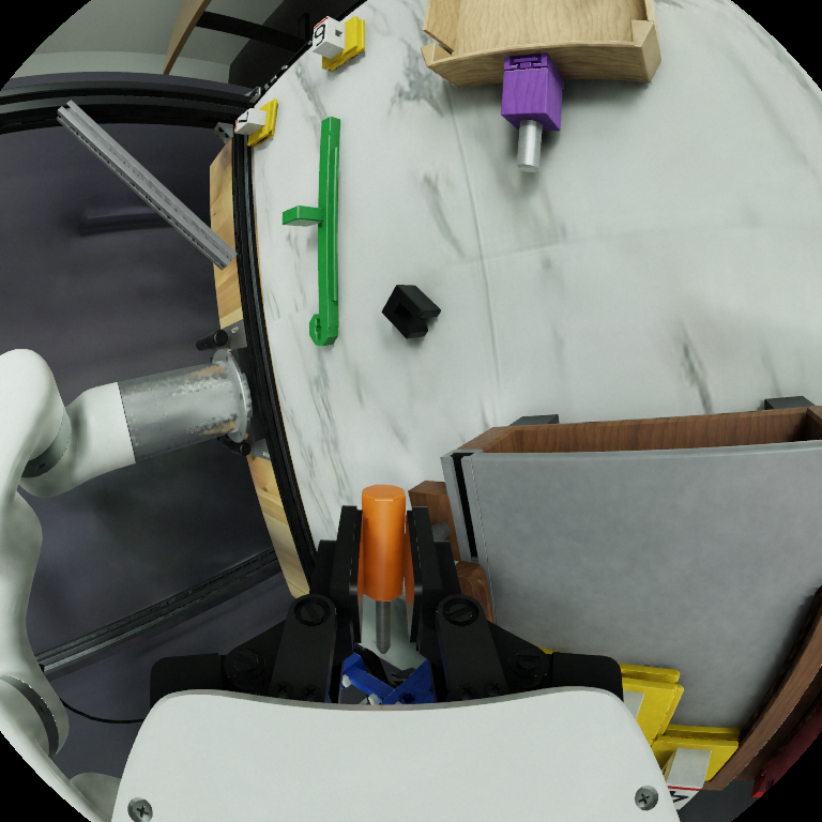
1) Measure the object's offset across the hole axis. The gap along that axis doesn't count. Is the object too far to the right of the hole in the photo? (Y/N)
N

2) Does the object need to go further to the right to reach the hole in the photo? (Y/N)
Y

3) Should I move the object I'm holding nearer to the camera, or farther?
I should move it nearer.

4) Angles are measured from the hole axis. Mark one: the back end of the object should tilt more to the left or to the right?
left
